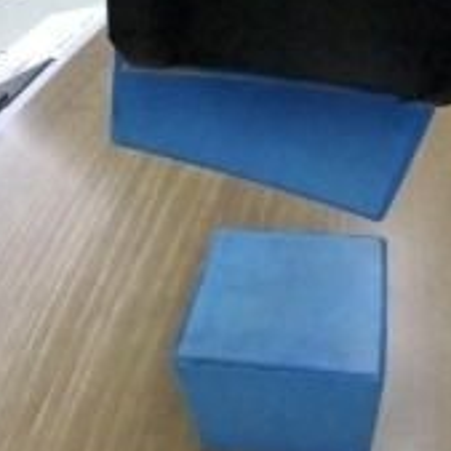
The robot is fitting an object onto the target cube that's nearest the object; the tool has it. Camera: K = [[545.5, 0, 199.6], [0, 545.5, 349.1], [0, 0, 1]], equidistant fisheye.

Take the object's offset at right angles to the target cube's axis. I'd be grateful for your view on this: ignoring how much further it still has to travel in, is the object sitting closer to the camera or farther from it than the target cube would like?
closer

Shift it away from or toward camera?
Away

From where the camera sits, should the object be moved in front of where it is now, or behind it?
behind

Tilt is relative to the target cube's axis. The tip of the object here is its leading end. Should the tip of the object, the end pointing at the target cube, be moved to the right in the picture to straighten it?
Yes

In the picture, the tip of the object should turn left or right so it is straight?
right
